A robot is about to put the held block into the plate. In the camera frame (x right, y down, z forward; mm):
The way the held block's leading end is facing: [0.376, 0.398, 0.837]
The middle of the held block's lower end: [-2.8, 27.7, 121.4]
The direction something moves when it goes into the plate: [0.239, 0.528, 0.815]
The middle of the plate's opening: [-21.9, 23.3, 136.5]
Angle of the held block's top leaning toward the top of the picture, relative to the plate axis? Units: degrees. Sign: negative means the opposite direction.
-7
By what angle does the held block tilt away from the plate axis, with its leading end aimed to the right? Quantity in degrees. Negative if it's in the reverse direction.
8
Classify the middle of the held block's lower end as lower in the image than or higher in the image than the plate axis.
Lower
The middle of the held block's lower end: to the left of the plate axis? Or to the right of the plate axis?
Right
